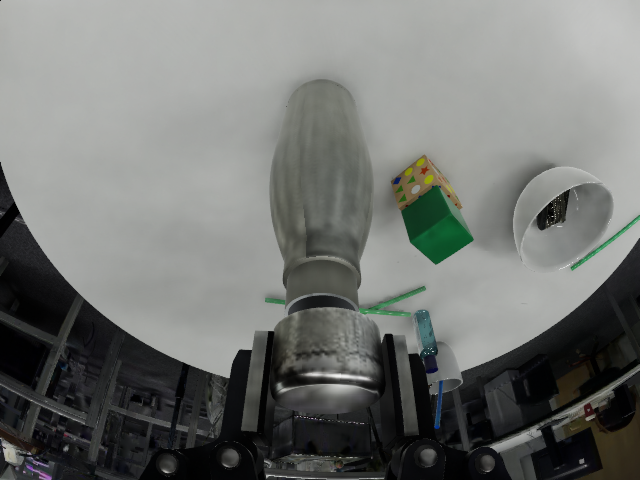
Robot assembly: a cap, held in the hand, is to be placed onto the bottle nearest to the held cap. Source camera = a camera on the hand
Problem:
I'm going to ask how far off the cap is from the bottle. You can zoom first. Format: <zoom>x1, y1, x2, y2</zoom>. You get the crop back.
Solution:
<zoom>220, 200, 440, 420</zoom>
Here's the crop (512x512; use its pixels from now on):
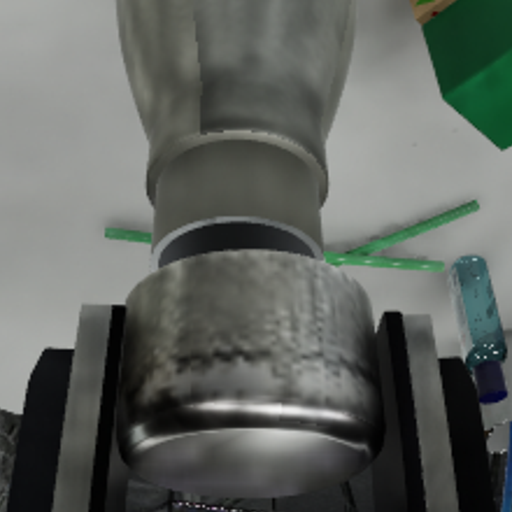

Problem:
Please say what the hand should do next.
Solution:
Move the cap 2 mm to the left and 11 mm away from the viewer. Then guide it straight on.

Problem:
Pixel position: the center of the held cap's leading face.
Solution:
(247,312)

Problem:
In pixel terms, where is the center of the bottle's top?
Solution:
(237,269)

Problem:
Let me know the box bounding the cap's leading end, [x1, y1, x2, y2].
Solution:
[124, 241, 370, 366]

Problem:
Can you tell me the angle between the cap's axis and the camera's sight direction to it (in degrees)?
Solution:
59.4

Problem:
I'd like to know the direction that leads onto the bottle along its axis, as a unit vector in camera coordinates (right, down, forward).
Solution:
[0.00, -0.68, 0.73]

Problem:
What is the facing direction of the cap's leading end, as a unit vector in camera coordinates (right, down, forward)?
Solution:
[0.00, -0.68, 0.73]

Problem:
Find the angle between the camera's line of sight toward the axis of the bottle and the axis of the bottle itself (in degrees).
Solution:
56.6

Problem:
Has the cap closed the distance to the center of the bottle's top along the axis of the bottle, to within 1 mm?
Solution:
No

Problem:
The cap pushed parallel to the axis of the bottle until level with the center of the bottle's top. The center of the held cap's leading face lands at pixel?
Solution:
(246,234)

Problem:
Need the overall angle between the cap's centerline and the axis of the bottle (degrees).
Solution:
0.5
